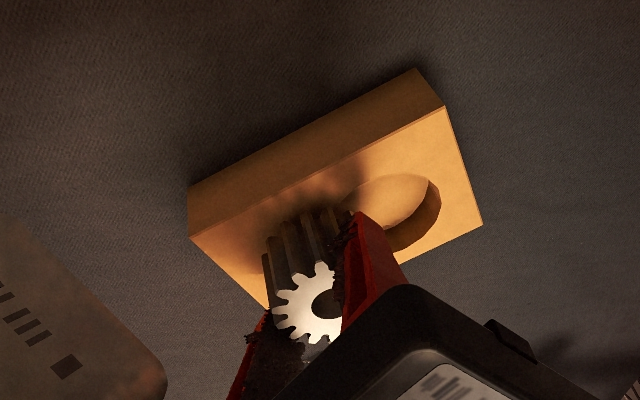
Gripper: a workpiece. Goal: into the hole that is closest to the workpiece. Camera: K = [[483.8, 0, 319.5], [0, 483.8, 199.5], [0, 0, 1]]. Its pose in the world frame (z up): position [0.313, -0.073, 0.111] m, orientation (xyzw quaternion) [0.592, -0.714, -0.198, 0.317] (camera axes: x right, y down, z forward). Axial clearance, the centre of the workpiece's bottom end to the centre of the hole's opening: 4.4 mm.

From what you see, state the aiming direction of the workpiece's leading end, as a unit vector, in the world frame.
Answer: [-0.09, 0.00, -1.00]
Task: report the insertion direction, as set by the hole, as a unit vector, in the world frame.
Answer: [0.00, 0.00, -1.00]
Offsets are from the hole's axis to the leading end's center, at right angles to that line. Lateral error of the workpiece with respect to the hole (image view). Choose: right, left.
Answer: Left
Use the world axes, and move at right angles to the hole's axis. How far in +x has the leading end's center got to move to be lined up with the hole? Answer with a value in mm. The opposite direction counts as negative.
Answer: 4.5
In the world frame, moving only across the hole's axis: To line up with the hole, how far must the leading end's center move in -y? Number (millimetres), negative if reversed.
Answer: 28.0
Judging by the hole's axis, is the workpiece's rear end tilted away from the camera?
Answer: no
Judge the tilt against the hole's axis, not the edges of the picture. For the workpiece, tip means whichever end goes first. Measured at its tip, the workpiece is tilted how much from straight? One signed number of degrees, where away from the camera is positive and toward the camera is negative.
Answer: +5°
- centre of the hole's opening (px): x=386, y=218
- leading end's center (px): x=318, y=251
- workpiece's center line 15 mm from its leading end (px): x=327, y=280
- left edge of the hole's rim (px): x=332, y=238
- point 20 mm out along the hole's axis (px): x=404, y=257
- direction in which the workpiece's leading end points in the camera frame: [-0.21, -0.59, 0.78]
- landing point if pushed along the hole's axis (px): x=315, y=242
